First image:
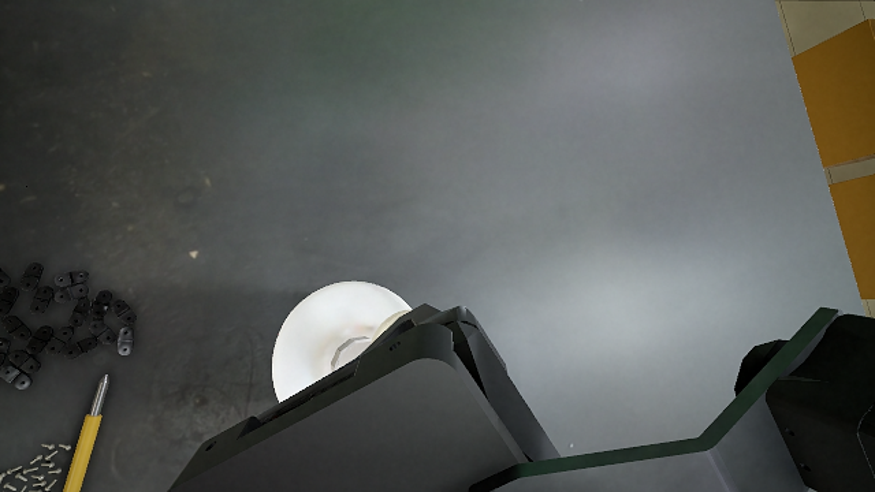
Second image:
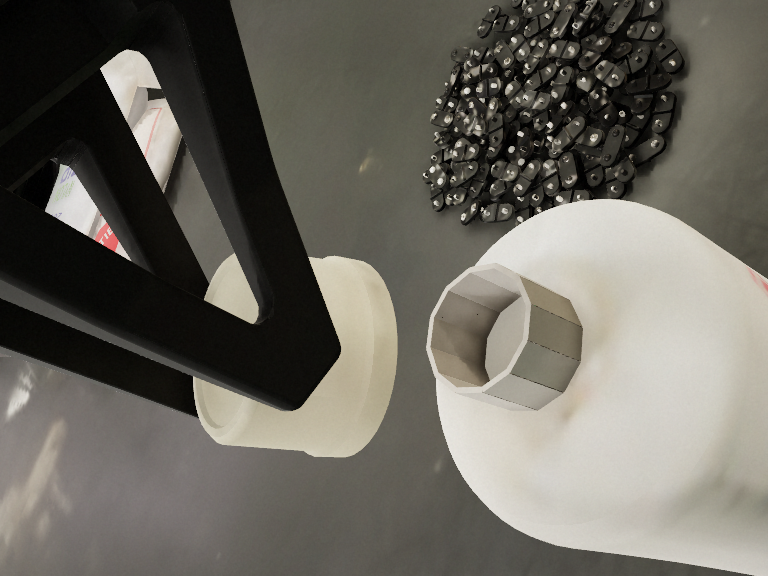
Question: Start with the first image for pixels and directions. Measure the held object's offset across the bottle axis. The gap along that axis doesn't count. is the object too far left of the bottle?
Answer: no
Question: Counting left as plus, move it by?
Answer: 13 mm
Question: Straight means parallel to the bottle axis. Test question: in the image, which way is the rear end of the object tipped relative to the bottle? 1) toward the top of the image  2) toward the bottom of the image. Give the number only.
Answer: 2
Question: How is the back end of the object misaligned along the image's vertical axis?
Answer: Tilted down
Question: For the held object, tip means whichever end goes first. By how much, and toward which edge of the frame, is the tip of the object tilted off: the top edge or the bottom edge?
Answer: 4° toward the top edge
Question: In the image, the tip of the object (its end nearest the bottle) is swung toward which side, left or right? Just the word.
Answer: left
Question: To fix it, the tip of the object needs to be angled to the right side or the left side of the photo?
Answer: It needs to be angled to the right side.
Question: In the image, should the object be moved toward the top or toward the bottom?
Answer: Bottom
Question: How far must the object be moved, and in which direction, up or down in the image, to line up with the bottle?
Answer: 11 mm down
